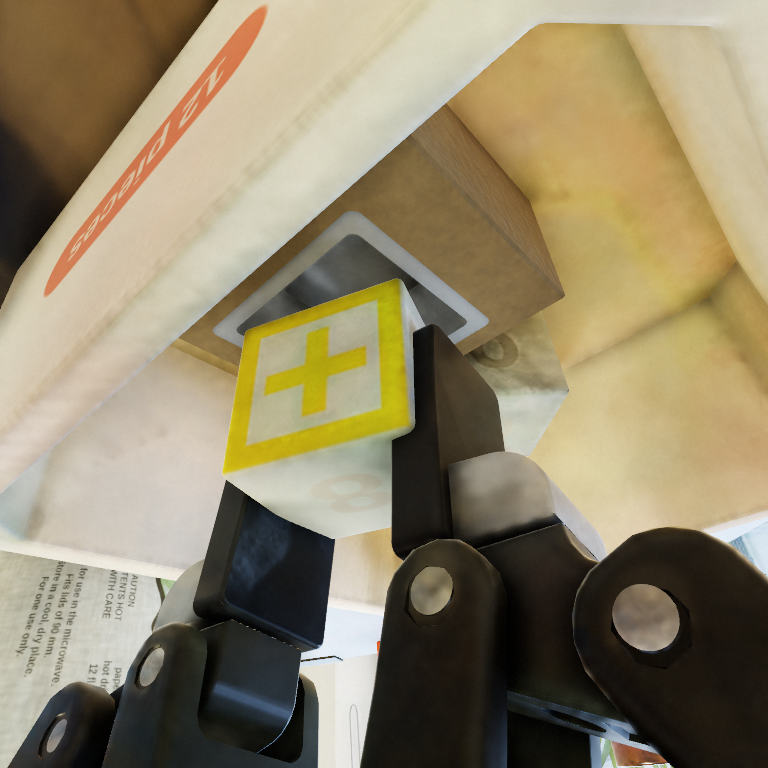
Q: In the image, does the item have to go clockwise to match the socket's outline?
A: No.

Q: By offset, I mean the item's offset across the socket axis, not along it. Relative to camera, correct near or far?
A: Near

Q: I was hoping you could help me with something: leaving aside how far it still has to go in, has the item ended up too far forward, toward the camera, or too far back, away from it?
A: back

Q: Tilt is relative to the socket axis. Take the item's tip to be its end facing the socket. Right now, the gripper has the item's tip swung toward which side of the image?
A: Right

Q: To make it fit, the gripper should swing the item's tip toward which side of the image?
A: Left

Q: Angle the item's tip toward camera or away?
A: toward
